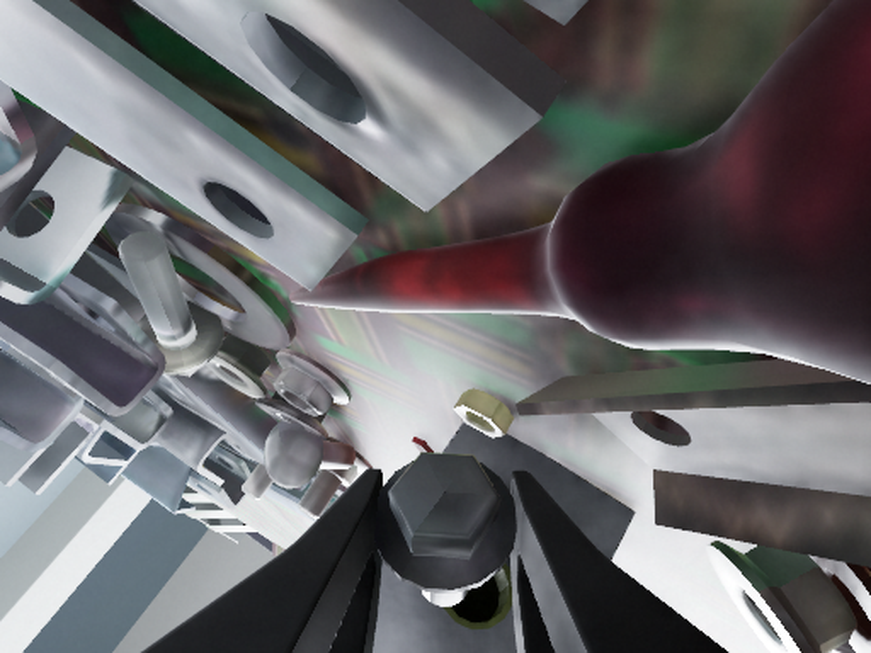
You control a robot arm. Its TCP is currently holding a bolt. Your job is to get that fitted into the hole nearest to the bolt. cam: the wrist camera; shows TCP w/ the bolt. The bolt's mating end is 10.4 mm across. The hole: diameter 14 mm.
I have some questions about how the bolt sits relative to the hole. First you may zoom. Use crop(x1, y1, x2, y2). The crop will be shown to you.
crop(330, 443, 540, 653)
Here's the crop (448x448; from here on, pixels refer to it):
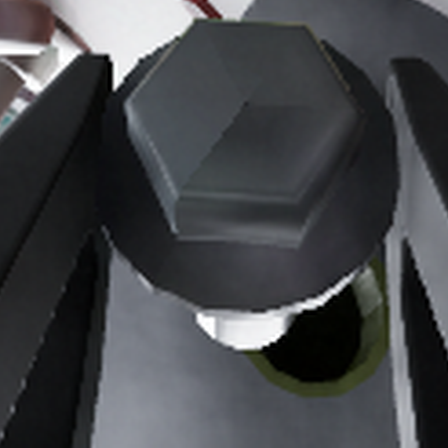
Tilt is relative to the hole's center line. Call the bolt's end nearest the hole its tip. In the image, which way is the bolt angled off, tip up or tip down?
Tip down
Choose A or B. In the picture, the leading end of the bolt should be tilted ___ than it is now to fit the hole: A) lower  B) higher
B
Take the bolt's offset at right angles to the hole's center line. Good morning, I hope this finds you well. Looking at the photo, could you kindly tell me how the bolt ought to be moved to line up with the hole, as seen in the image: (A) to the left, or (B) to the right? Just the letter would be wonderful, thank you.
B
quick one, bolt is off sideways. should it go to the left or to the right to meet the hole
to the right
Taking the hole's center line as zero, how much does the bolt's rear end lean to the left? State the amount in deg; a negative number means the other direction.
+1
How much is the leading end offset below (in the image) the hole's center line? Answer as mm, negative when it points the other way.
-0.2
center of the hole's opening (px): (314, 307)
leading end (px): (246, 297)
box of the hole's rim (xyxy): [246, 235, 382, 382]
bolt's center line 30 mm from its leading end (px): (245, 142)
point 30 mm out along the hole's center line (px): (336, 276)
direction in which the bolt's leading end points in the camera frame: [0.01, 0.71, 0.71]
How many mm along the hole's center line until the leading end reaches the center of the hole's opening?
Hard to tell from nearly end-on: probably 0 to 13 mm. A side view would help.
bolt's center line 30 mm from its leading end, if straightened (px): (251, 260)
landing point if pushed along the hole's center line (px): (245, 305)
